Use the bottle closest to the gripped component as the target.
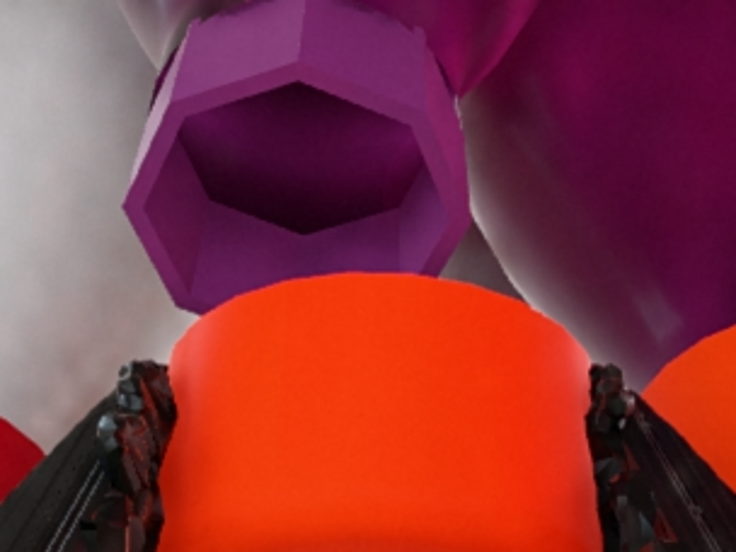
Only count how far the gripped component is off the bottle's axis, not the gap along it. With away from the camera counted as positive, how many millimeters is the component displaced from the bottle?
10.5 mm
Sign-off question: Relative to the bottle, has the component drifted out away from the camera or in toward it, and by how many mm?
Out away from the camera, 10.5 mm
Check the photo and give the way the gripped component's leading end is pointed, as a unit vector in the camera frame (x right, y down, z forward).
[0.04, -0.70, 0.71]
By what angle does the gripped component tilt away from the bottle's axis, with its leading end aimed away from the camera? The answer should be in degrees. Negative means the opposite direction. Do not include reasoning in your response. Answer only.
-18
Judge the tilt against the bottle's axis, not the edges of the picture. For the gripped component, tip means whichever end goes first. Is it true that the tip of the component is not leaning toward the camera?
No
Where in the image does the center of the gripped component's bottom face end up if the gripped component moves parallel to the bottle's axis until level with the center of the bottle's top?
(379, 333)
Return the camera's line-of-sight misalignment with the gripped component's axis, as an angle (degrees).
62°
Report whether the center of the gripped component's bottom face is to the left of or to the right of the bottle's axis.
right
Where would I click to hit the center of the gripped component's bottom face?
(379, 392)
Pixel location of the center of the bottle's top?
(295, 213)
